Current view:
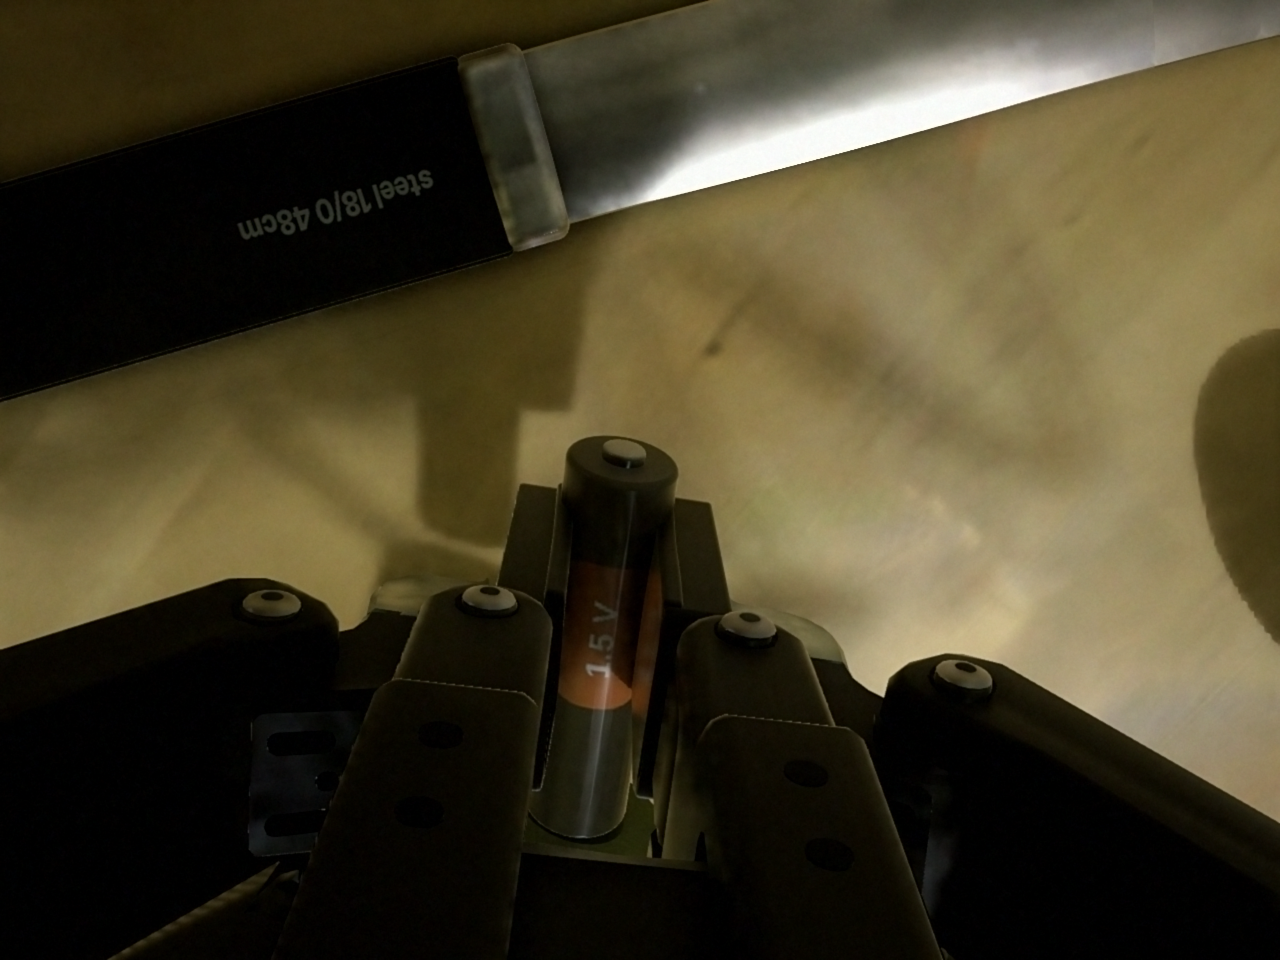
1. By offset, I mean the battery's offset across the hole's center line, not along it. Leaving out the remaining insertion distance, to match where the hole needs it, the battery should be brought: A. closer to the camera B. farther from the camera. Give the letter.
B
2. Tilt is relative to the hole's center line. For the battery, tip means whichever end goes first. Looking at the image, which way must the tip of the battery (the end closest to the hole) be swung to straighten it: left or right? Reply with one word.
left
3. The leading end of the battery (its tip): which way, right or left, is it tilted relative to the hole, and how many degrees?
Right, 7°
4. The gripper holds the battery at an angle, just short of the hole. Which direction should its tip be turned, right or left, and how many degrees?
Left, 7 degrees
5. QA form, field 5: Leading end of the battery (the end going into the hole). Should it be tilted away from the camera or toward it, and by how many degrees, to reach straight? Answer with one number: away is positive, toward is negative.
-8°
